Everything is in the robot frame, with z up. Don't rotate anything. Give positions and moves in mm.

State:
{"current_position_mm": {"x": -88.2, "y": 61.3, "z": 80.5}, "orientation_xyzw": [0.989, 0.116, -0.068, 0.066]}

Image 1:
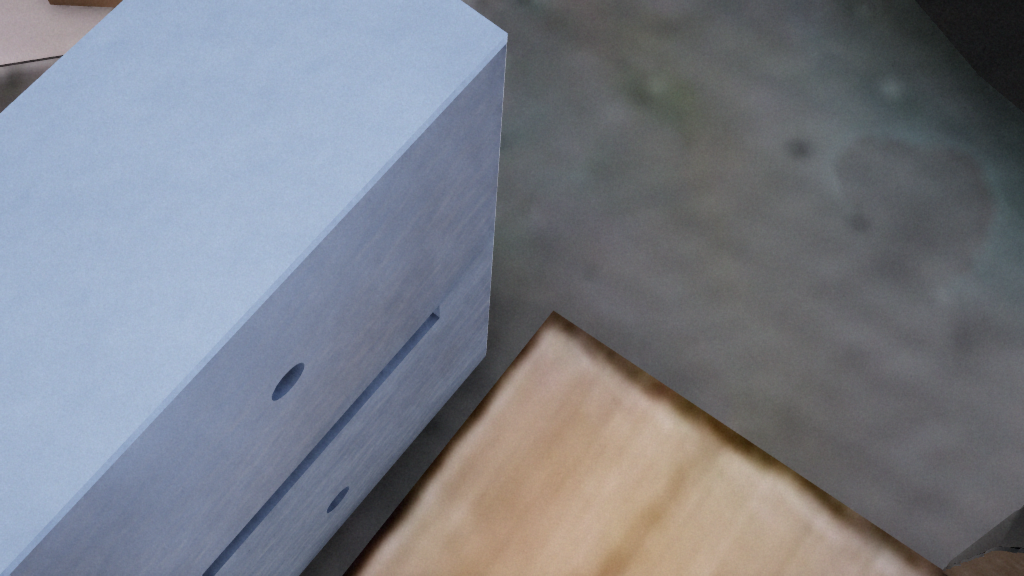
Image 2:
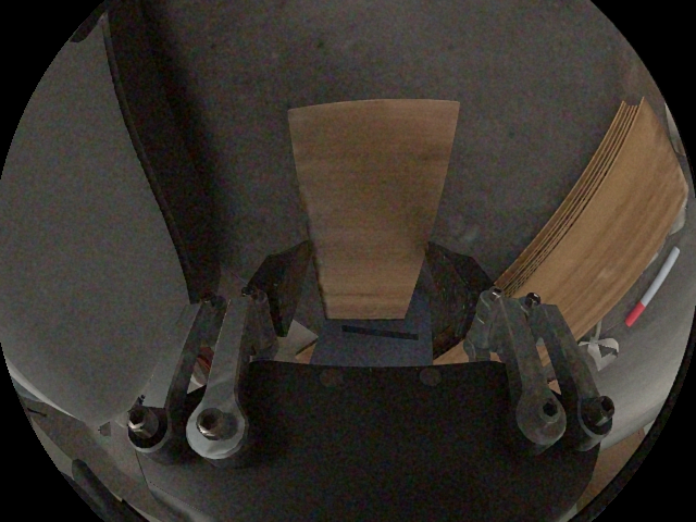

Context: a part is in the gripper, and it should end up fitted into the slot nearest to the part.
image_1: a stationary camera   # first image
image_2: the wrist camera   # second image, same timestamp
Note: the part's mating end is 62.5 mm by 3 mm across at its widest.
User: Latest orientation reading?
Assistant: [0.989, 0.116, -0.068, 0.066]
